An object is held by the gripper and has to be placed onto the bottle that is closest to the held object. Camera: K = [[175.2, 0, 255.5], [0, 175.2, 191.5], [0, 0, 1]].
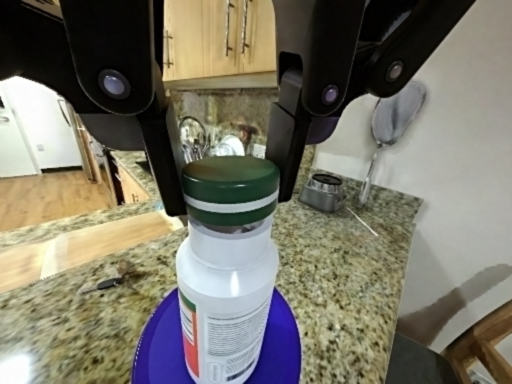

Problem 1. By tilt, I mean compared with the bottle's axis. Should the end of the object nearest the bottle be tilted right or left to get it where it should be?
left
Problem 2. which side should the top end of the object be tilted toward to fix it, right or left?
right
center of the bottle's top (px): (232, 212)
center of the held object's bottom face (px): (232, 199)
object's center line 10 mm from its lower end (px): (231, 177)
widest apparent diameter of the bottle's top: 86 px
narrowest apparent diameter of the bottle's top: 44 px
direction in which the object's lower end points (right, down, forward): [-0.02, 0.91, 0.42]
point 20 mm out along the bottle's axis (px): (234, 170)
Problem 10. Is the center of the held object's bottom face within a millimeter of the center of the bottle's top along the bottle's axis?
no
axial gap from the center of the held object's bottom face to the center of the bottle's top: 8 mm
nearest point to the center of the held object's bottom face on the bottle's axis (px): (232, 197)
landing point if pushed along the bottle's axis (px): (231, 214)
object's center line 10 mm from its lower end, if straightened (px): (234, 177)
